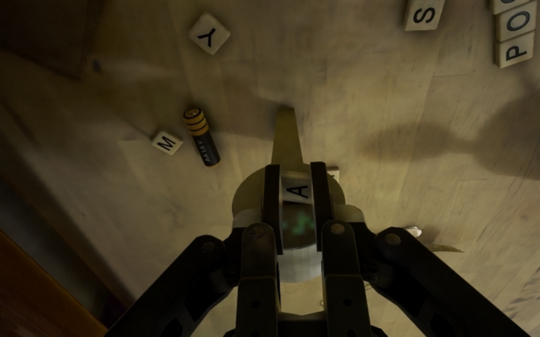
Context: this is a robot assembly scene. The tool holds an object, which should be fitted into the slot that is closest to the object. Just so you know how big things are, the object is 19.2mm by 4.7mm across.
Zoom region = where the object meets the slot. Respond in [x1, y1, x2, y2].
[250, 130, 370, 250]
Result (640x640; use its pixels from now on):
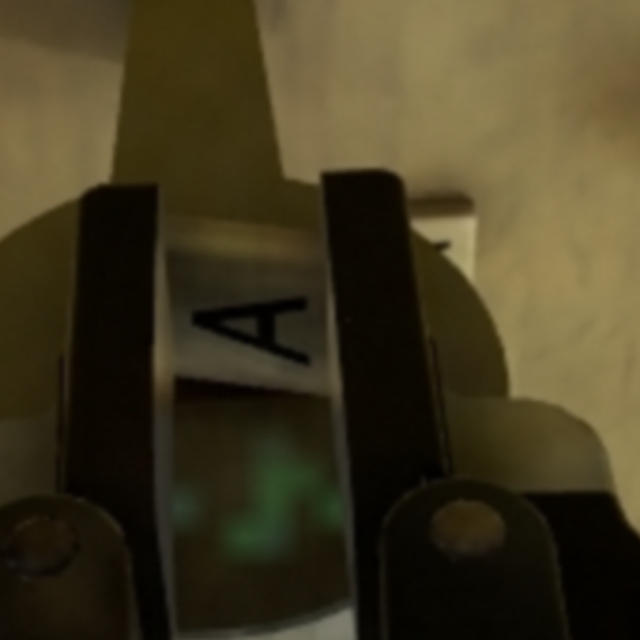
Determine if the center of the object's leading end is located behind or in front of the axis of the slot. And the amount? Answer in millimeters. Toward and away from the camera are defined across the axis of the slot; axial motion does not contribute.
3.1 mm in front
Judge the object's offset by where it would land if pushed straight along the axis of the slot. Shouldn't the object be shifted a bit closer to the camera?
No
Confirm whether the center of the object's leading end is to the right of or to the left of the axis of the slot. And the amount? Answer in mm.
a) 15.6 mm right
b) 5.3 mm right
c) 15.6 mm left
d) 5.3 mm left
b
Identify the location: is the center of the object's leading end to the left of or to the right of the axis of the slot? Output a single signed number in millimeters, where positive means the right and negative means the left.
5.3
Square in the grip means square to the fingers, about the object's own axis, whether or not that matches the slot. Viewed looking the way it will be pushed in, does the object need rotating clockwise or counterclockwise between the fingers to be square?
counterclockwise
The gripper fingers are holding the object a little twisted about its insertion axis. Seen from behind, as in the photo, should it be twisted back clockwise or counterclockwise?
Counterclockwise
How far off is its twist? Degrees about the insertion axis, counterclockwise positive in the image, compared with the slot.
-13
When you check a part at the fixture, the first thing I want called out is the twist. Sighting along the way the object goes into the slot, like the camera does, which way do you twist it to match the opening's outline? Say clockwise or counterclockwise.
counterclockwise
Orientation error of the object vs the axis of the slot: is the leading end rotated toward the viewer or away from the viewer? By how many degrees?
2 degrees away
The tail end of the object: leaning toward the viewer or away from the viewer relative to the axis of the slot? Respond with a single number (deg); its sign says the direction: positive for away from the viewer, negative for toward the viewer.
-2
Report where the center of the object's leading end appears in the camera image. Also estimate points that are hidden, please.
(254, 372)
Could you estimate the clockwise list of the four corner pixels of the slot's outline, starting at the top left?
(101, 358), (299, 348), (302, 392), (100, 401)
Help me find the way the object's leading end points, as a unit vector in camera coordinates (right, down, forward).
[0.09, 0.69, 0.72]
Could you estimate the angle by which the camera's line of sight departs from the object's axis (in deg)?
38
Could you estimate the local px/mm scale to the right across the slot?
10.0
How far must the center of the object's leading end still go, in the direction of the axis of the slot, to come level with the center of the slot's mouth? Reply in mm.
3.5 mm
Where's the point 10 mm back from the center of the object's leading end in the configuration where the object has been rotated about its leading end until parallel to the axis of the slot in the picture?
(250, 303)
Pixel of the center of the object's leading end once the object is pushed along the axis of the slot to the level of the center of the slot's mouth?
(255, 395)
